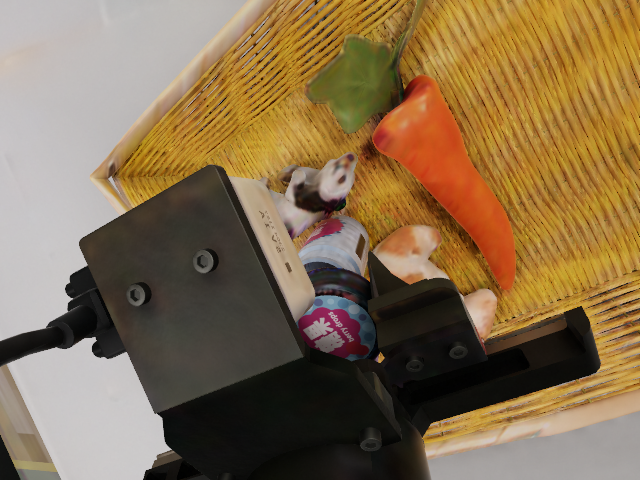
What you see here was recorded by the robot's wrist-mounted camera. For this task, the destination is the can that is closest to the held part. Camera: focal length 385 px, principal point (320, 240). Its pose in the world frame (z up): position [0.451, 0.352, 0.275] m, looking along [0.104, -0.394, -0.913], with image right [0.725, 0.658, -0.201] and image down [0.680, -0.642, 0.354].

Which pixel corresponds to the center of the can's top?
(320, 290)
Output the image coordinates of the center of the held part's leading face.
(332, 312)
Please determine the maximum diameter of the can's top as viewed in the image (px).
70 px
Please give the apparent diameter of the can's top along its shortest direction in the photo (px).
60 px
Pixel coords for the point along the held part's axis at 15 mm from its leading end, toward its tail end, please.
(330, 331)
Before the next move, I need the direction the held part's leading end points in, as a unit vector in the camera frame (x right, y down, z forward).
[0.09, -0.39, 0.92]
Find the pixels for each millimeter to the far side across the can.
1.5
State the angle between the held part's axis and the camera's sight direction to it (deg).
34 deg
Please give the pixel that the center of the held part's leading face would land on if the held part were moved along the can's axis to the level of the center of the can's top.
(342, 282)
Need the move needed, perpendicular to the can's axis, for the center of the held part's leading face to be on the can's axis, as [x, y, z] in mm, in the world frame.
[-4.8, -13.4, 0.0]
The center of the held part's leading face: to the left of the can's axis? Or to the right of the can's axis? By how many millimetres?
Right, 10.0 mm
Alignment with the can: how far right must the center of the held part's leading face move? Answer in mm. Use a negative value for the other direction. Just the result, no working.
-10.0
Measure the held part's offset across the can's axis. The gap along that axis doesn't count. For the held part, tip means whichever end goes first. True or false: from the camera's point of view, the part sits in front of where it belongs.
True
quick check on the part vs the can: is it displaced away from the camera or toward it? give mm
toward the camera, 10.1 mm
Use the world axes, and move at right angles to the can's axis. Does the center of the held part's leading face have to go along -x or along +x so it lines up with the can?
-x
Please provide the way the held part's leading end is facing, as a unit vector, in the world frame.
[-0.10, -0.05, -0.99]
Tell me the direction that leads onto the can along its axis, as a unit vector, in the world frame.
[0.00, 0.00, -1.00]
